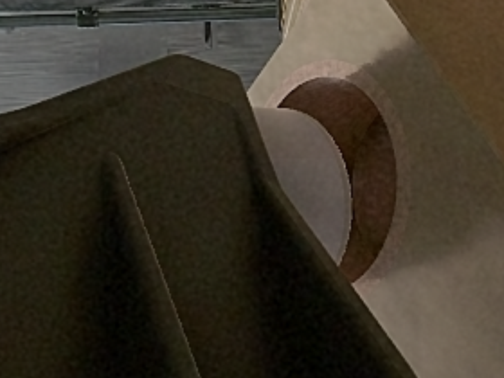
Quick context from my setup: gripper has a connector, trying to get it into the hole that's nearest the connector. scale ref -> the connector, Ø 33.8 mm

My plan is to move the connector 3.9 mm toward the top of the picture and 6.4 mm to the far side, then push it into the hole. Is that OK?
Not yet. That move goes the wrong way. Tilt the connector's tail end 3 deg toward the top of the picture, pivoting on its leading end. Move the connector 3.9 mm toward the top of the picture and 6.4 mm to the near side. Then guide it straight in.
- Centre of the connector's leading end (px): [285, 203]
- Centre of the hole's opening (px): [318, 182]
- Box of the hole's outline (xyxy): [253, 76, 396, 292]
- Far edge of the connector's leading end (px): [227, 200]
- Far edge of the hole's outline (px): [253, 181]
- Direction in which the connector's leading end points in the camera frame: [0.73, 0.09, 0.68]
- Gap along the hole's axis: 1.9 mm
